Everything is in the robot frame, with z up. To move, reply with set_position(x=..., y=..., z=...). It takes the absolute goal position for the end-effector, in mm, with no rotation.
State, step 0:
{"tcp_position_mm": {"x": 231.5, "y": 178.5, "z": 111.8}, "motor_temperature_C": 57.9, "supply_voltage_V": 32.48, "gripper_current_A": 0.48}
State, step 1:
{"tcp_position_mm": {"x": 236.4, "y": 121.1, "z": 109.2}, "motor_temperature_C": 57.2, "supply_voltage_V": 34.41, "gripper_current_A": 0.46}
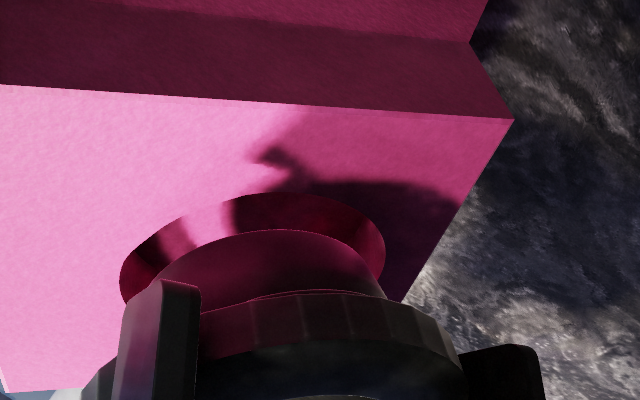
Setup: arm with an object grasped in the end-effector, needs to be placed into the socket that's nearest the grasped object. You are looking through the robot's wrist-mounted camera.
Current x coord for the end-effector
236.4 mm
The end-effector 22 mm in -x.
set_position(x=214.4, y=121.1, z=109.2)
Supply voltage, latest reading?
34.41 V
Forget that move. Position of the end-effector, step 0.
{"x": 231.5, "y": 178.5, "z": 111.8}
